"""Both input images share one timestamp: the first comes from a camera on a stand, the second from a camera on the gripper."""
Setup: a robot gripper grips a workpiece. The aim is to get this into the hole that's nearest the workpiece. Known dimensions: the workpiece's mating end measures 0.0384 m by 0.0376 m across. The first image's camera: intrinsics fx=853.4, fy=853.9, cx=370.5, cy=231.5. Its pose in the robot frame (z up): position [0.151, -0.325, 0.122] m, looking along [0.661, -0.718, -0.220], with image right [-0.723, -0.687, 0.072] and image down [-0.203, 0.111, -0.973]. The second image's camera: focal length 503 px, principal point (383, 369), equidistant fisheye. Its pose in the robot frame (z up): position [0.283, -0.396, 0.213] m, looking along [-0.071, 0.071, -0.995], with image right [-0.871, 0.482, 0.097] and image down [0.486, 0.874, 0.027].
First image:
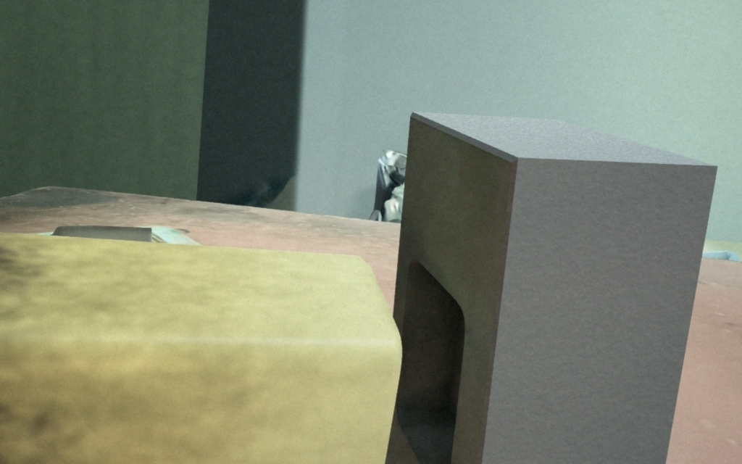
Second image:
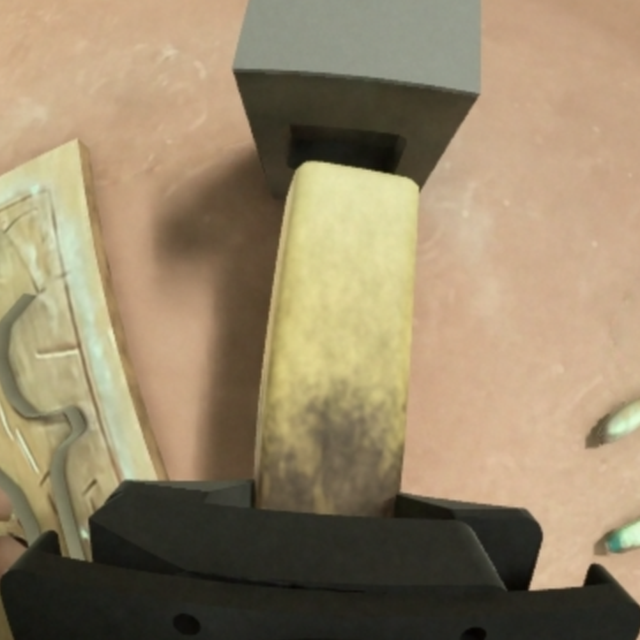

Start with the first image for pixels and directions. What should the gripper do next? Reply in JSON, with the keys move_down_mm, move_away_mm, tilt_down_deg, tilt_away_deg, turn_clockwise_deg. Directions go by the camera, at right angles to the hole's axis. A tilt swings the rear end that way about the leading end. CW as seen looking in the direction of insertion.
{"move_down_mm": -0.8, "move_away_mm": 3.4, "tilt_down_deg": 1, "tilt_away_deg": 0, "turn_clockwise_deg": -9}
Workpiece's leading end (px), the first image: (374, 376)
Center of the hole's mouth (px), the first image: (426, 371)
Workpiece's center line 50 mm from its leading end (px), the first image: (104, 375)
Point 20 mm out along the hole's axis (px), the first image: (328, 373)
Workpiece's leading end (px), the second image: (349, 186)
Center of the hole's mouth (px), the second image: (341, 153)
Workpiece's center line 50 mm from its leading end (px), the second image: (333, 342)
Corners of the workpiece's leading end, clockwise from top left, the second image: (301, 156), (421, 177), (386, 211), (288, 196)
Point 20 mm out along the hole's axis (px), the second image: (335, 211)
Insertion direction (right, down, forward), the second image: [0.08, -1.00, -0.02]
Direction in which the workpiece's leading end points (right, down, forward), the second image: [0.09, -1.00, 0.00]
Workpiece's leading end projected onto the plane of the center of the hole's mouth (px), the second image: (352, 153)
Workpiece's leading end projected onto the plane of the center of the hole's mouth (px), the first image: (431, 375)
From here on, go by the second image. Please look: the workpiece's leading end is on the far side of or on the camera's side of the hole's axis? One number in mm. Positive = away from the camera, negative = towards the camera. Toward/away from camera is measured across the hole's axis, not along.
-0.6
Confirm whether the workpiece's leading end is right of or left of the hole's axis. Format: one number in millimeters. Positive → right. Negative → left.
3.4
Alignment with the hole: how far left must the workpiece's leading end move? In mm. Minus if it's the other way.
3.4
